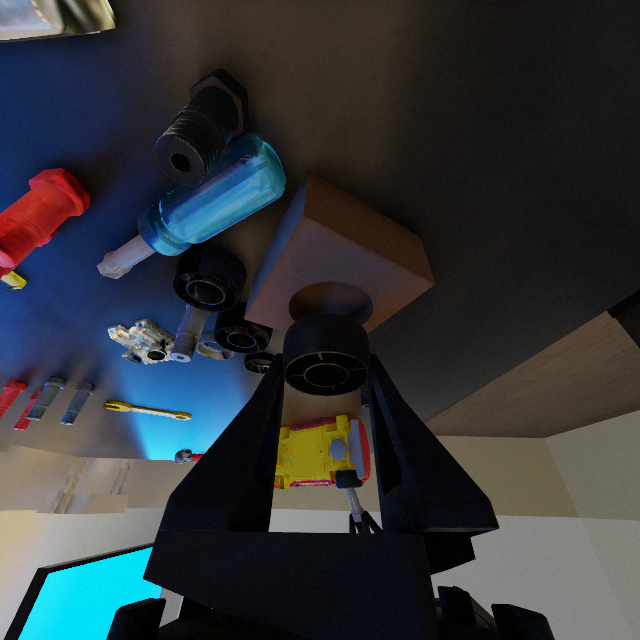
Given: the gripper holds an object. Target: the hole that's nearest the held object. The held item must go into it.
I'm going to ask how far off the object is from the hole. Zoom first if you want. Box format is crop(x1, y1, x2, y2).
crop(240, 240, 390, 390)
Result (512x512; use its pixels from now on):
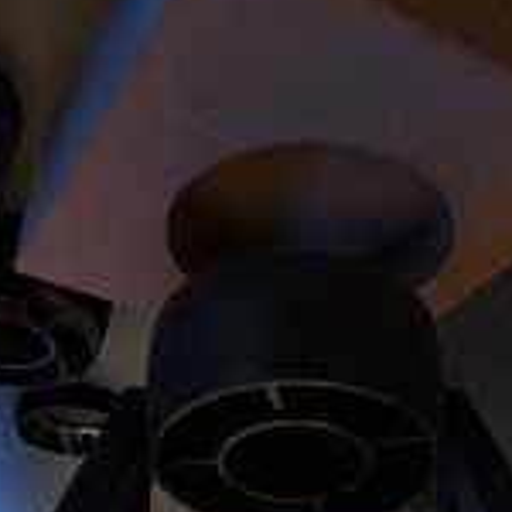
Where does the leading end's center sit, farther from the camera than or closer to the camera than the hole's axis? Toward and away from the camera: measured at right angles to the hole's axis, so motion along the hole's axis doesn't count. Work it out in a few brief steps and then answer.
Leading end at (293, 344), hole at (309, 242)
Gap along the axis ≈ 16.4 mm
Pushed straight in, it lands at (294, 264)
Its miss has a component of 22.7 px farther from the camera
Scale that way ≈ 3.44 px/mm
Offset = 22.7 / 3.44 = 6.6 mm
Final answer: Farther
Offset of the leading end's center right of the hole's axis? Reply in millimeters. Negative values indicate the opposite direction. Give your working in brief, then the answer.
Leading end at (293, 344), hole at (309, 242)
Gap along the axis ≈ 16.4 mm
Pushed straight in, it lands at (294, 264)
Its miss has a component of 14.4 px left
Scale that way ≈ 5.75 px/mm
Offset = 14.4 / 5.75 = 2.5 mm
Final answer: -2.5
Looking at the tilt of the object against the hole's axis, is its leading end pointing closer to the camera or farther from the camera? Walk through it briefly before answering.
If it were straight, the object would be seen about 59° from end-on
It's seen about 52° from end-on
Its back end leans 59 - 52 = 7° closer to the camera, so its leading end points farther from the camera
Final answer: Farther
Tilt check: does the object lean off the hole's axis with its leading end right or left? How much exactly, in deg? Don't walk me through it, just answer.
1 deg left
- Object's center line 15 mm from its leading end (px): (294, 420)
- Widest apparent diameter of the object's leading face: 284 px
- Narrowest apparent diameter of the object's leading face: 175 px
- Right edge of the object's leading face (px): (435, 343)
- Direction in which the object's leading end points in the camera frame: [0.01, -0.74, 0.68]
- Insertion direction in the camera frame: [0.02, -0.81, 0.58]
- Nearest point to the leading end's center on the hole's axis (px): (309, 323)
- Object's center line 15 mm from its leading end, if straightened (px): (292, 426)
